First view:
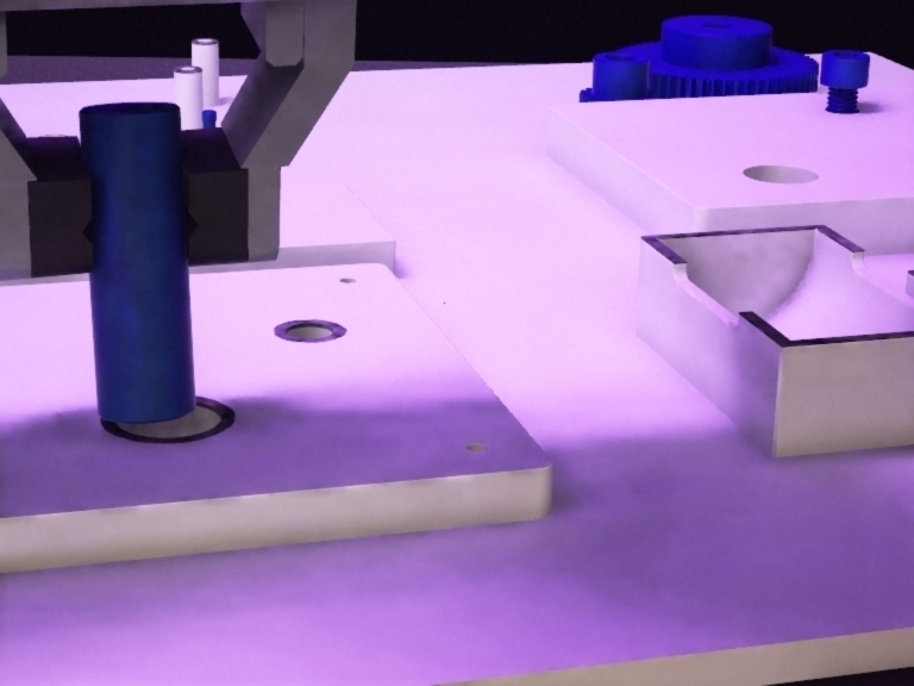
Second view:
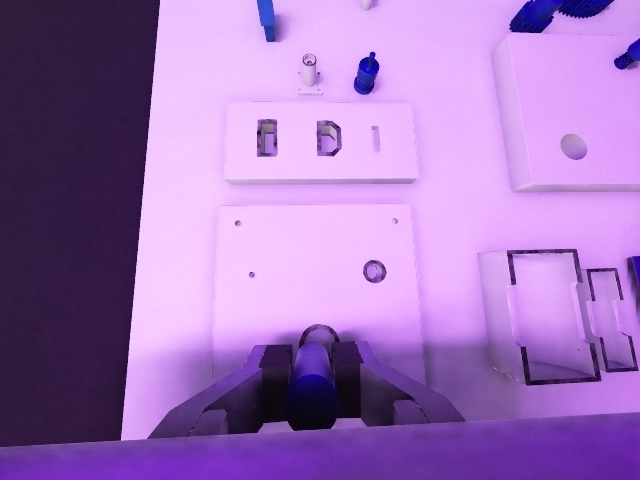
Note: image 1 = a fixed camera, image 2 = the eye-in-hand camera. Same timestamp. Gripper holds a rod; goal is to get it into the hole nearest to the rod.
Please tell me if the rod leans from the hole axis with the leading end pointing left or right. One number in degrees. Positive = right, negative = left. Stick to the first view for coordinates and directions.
2
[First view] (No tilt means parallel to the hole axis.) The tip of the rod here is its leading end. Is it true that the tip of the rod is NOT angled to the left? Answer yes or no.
yes
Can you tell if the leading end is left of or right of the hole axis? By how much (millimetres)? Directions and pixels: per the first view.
Left, 3.4 mm
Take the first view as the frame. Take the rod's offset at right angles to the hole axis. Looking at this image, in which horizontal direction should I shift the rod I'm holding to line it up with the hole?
To the right.
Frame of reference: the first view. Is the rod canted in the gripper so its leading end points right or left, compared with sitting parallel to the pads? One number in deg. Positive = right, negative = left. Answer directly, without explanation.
0
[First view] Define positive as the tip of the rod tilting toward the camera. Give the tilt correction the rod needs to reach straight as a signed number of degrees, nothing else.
-7
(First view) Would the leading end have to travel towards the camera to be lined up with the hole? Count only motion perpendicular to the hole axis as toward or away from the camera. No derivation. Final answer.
No
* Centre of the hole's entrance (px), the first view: (168, 418)
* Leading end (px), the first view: (147, 412)
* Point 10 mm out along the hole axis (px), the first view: (167, 360)
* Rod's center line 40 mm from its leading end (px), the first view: (132, 163)
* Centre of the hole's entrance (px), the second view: (319, 345)
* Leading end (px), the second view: (312, 357)
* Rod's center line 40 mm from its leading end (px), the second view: (312, 392)
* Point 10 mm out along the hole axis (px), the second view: (320, 353)
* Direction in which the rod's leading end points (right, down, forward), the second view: [-0.03, 0.26, 0.97]
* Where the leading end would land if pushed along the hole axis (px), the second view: (312, 355)
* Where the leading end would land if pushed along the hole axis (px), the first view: (147, 430)
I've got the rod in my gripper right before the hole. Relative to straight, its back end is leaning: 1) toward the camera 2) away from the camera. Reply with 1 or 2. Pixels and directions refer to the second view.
1
